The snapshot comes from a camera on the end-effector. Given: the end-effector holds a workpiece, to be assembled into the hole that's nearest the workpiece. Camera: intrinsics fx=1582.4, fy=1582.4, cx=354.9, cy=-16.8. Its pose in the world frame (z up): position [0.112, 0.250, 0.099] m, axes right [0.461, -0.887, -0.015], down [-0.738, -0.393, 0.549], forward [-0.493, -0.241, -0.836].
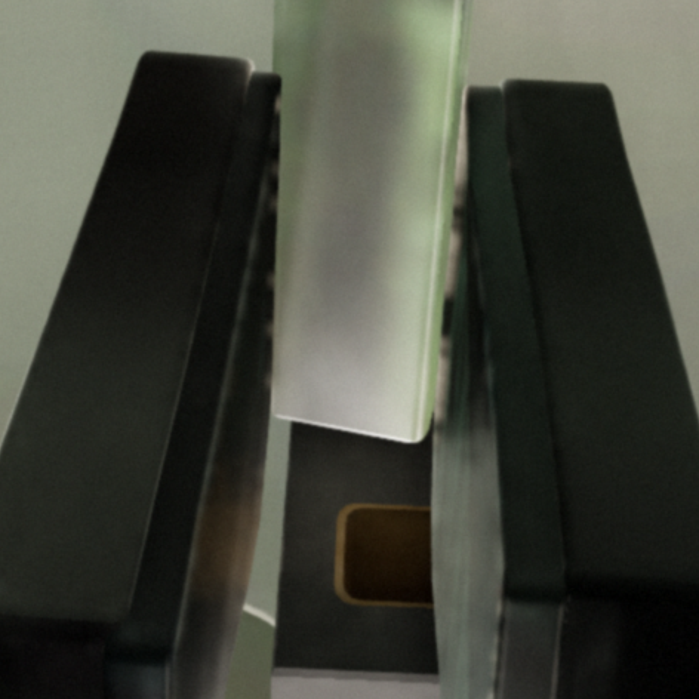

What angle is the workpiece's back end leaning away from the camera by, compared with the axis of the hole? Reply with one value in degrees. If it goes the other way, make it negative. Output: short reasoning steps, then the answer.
If it were straight, the workpiece would be seen about 42° from end-on
It's seen about 46° from end-on
Its back end leans 46 - 42 = 4° away from the camera, so its leading end points toward the camera
=> 4
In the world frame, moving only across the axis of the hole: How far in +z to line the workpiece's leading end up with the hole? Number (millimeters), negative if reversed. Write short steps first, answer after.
Move right ≈ 5.4 mm, along [0.43, -0.90, 0.06]
Move away from the camera ≈ 0.1 mm, along [0.03, -0.06, -1.00]
z: 5.4 × 0.06 + 0.1 × -1.0 = 0.2 mm
=> 0.2
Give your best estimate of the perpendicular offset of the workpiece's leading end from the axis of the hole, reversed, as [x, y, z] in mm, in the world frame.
[2.3, -4.8, 0.3]
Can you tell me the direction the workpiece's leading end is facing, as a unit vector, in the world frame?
[-0.90, -0.42, 0.07]
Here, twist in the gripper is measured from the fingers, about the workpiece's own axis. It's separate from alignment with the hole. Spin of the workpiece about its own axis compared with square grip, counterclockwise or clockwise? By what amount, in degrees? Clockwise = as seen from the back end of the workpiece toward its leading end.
11° clockwise
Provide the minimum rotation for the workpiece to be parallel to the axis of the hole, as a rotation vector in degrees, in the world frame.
[2, -4, 0]
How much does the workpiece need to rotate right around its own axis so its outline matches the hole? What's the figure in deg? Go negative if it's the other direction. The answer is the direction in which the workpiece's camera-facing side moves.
11
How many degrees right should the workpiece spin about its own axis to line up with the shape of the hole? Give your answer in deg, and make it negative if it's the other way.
11
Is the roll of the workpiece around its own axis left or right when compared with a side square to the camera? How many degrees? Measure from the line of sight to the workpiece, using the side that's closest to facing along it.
10° left
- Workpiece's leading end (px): [352, 403]
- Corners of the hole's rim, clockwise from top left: [345, 506], [519, 514], [525, 607], [342, 599]
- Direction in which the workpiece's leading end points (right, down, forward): [-0.04, 0.87, 0.49]
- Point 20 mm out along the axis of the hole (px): [455, 319]
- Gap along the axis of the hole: 12.9 mm
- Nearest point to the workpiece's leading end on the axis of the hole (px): [447, 410]
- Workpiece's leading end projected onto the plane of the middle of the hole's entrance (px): [345, 548]
